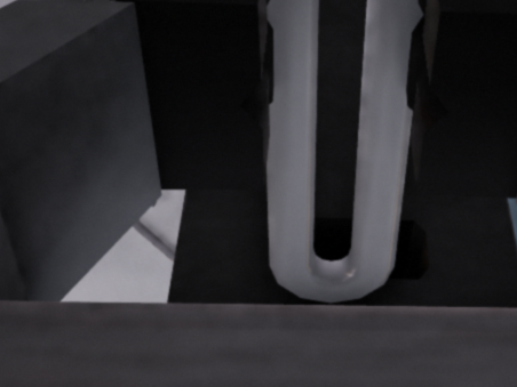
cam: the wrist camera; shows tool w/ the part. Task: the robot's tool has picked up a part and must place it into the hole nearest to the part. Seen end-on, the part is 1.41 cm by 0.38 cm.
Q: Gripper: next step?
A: Tilt the part's back end 2.4 degrees nearer to the camera, pivoting on its leading end. Move the part 8.2 mm further from the camera. Then slide it straight in.
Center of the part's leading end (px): [330, 295]
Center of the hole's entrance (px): [350, 247]
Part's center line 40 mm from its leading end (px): [342, 15]
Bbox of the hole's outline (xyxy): [271, 216, 428, 279]
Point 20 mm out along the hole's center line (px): [363, 135]
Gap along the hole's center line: 0.9 mm
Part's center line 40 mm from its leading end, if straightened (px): [355, 27]
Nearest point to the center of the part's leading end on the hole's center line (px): [351, 242]
